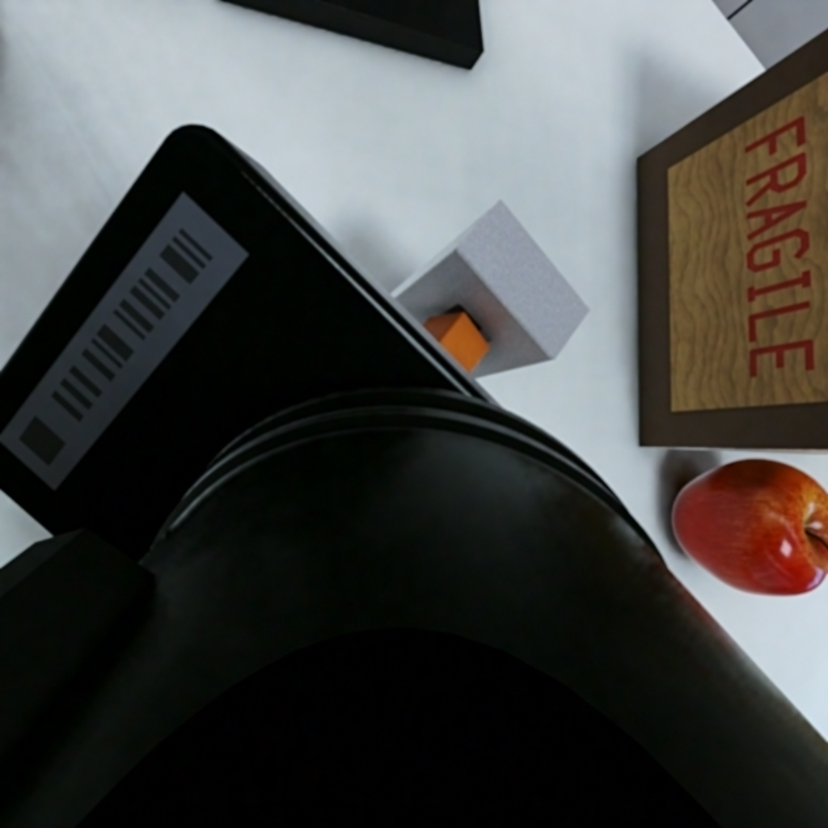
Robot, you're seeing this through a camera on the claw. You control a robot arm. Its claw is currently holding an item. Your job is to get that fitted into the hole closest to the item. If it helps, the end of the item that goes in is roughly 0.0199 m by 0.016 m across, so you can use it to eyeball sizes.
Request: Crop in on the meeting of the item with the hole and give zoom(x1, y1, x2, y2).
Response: zoom(420, 270, 530, 380)
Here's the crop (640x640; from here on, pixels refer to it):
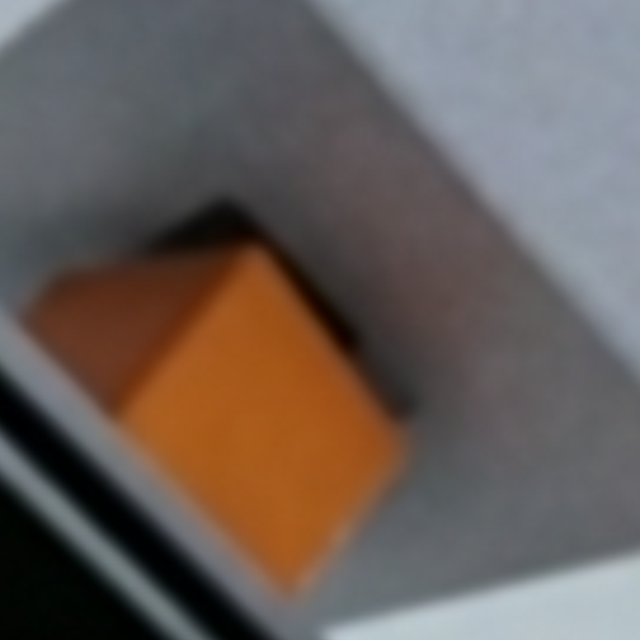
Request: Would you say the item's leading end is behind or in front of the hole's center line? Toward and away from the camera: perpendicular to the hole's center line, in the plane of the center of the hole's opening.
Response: in front
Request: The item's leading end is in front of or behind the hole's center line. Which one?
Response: in front
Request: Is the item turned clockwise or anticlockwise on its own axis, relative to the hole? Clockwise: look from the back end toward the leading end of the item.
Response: clockwise
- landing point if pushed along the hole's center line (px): (256, 326)
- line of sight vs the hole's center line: 60°
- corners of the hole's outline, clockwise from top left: (64, 286), (230, 191), (429, 410), (244, 477)
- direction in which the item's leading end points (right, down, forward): [0.60, -0.75, 0.28]
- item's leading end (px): (234, 353)
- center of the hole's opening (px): (238, 345)
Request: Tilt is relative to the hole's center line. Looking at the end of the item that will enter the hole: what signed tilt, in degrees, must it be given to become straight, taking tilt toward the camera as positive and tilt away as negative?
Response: -2°
